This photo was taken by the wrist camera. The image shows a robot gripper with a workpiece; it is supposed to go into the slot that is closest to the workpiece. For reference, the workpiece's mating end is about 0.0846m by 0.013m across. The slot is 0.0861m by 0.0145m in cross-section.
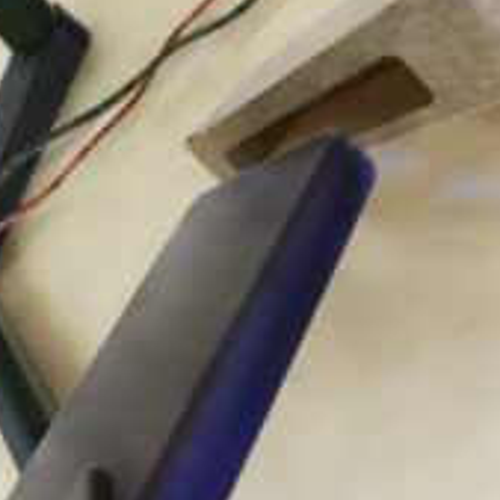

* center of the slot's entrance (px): x=302, y=131
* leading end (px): x=270, y=176
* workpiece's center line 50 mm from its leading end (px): x=174, y=348
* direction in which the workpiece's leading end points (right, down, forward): [0.50, -0.77, 0.40]
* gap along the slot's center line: 1.62 cm
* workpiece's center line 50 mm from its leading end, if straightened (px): x=150, y=328
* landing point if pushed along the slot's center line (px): x=302, y=135

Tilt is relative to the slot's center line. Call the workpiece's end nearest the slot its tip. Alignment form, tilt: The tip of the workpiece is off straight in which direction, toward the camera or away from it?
The tip is off straight by 3.4° toward the camera.
